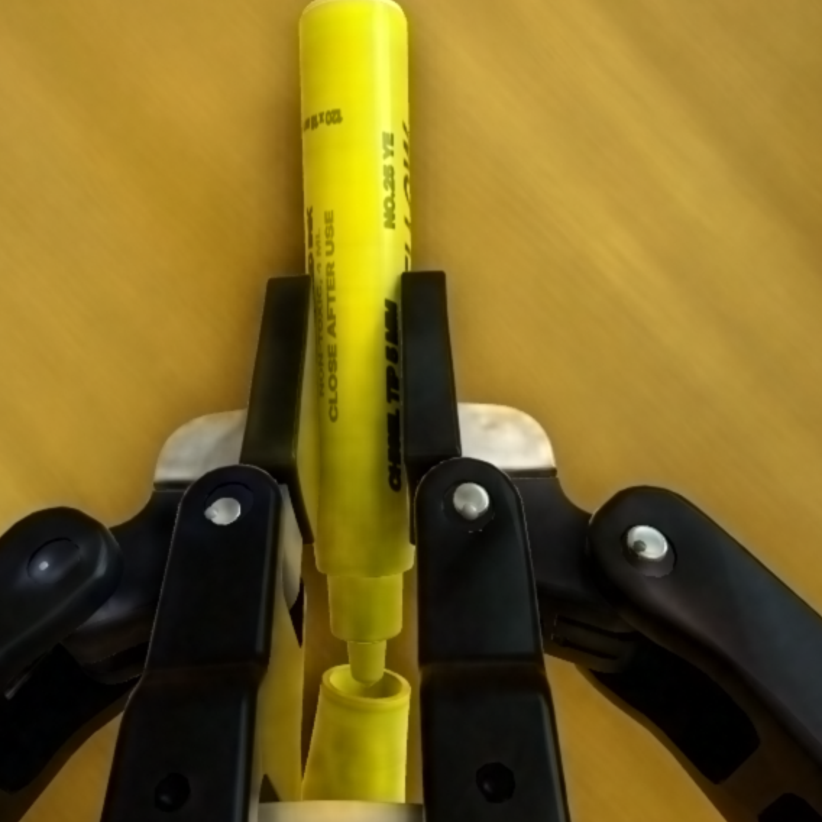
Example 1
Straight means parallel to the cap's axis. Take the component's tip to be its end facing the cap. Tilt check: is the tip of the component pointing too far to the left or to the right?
right
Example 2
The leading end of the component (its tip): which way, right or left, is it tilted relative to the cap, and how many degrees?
Right, 8°
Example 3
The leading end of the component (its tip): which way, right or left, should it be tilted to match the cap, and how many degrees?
Left, 8°
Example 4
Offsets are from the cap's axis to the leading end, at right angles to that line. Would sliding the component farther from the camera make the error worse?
No
